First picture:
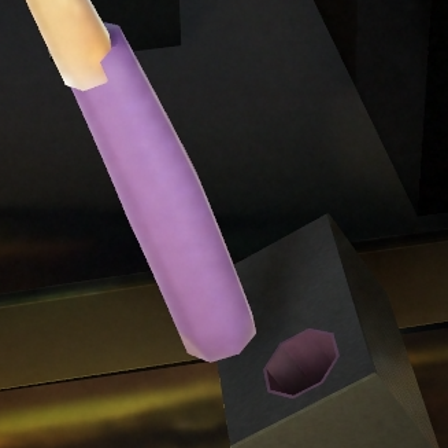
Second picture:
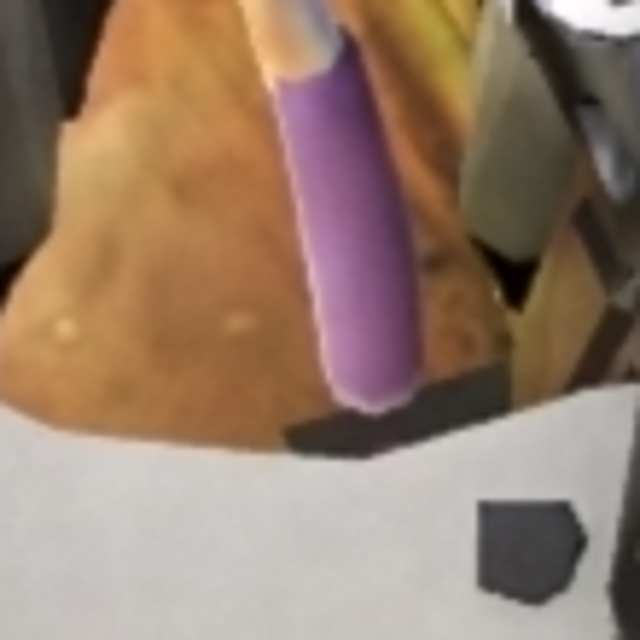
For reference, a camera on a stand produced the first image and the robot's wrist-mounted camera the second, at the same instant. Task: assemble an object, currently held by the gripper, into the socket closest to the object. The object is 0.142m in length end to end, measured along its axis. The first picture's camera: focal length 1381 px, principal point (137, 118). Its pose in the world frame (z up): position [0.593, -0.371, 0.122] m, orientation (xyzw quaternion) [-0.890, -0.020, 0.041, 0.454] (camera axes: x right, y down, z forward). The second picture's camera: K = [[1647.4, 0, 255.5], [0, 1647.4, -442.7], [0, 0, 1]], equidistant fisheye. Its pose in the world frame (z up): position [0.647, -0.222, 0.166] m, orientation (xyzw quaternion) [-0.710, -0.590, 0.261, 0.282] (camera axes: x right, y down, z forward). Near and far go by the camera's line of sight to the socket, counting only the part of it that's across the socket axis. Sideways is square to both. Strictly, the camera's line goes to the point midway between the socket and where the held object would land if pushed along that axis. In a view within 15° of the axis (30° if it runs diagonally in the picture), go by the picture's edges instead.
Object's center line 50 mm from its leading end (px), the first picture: (127, 103)
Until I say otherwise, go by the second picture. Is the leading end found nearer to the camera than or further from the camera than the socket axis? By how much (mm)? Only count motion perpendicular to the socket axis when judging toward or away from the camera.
Further, 8.7 mm
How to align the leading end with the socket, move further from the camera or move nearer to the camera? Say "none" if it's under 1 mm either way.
Nearer
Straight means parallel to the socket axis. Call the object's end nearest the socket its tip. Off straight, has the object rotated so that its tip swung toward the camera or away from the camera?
Away from the camera
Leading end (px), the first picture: (220, 333)
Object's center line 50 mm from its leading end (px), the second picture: (348, 136)
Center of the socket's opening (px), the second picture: (390, 480)
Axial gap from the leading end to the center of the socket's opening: 12.1 mm
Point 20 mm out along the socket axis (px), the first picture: (240, 287)
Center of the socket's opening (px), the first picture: (300, 362)
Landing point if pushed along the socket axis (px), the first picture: (256, 377)
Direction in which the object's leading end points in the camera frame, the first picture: [0.31, 0.76, 0.57]
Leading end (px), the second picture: (375, 372)
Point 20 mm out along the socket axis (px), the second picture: (377, 374)
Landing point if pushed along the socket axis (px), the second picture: (382, 435)
